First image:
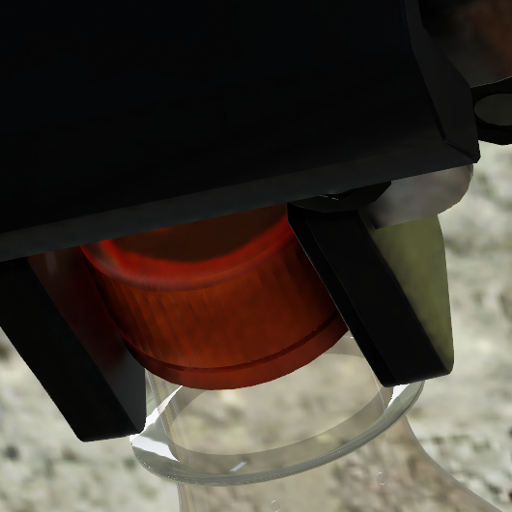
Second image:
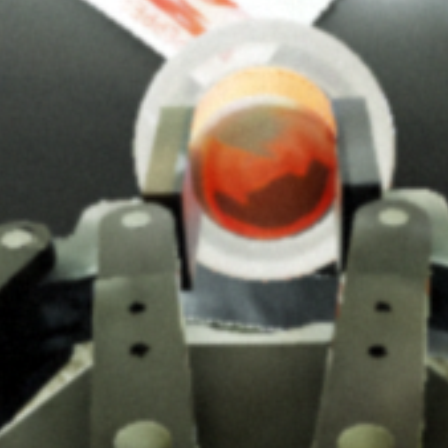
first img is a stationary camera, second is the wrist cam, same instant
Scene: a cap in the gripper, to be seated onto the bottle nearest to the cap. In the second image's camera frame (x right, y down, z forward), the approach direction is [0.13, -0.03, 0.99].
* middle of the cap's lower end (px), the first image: [247, 280]
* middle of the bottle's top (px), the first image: [274, 393]
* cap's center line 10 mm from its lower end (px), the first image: [219, 220]
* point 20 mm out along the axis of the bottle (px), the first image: [225, 231]
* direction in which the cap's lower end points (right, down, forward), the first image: [0.28, 0.61, 0.74]
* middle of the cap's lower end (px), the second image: [264, 137]
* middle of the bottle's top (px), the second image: [262, 143]
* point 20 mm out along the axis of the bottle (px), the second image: [261, 140]
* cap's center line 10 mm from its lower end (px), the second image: [264, 157]
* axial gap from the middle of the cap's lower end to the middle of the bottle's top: 13.6 mm
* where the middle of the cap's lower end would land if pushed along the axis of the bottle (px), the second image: [265, 140]
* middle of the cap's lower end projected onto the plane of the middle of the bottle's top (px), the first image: [280, 389]

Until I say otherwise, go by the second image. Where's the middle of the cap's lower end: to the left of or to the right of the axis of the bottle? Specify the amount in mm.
0.5 mm right

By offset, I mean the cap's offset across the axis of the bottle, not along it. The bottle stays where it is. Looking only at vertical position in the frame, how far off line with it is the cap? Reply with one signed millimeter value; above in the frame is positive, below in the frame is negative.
+0.6 mm

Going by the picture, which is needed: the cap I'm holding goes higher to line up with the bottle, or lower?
lower

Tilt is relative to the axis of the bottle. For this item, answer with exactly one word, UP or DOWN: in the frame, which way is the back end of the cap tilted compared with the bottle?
DOWN

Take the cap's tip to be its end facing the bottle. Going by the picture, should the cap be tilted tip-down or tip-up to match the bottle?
tip-down

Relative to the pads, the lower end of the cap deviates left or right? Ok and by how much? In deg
1° left

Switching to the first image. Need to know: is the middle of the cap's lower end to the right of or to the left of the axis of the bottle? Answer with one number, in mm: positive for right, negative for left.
0.7

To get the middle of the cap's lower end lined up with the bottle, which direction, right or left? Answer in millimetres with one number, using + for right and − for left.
-0.7
